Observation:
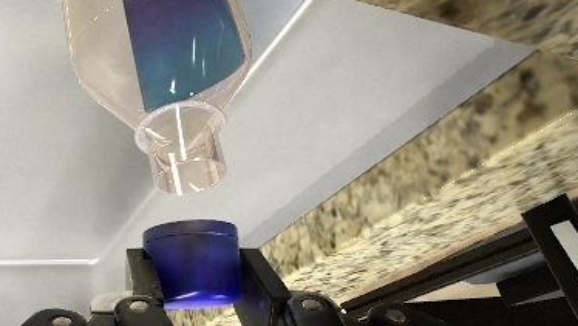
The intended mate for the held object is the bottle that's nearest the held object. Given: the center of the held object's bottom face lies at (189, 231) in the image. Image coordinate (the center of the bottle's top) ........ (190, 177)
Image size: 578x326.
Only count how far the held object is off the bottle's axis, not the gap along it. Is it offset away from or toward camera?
Toward
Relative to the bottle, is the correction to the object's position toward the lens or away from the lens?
Away from the lens
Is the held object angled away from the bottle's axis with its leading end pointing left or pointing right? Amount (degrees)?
8.0° right
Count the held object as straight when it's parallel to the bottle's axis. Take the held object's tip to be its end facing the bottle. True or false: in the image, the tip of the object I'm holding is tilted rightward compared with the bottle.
True
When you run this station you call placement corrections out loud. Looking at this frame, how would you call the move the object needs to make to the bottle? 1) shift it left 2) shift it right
2
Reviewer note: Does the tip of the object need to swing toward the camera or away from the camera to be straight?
The tip needs to swing 8.3° away from the camera.
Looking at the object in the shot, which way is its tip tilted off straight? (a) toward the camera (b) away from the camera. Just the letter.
a
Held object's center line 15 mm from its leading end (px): (192, 278)
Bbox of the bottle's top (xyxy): [154, 157, 226, 195]
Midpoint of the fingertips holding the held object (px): (188, 274)
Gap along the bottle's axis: 21 mm
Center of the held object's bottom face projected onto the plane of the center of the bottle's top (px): (177, 177)
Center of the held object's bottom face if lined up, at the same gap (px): (203, 232)
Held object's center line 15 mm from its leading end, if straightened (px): (198, 275)
